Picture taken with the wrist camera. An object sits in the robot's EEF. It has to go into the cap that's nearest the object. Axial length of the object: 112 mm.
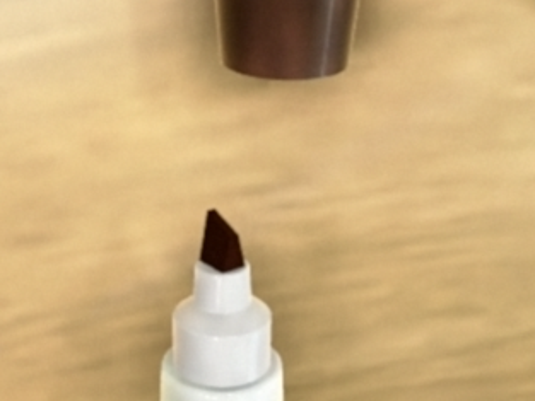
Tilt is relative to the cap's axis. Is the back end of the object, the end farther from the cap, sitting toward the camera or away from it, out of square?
Toward the camera
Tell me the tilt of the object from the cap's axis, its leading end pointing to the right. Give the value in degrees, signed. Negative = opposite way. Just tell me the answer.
1
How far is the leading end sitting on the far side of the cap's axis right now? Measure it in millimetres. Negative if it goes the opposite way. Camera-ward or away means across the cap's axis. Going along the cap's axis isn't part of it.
-8.9
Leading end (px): [220, 213]
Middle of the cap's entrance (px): [284, 61]
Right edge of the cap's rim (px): [343, 63]
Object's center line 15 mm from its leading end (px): [219, 322]
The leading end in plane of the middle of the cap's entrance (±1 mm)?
No
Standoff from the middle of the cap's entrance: 16.5 mm
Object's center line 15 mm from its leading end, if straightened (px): [220, 316]
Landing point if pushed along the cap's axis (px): [219, 83]
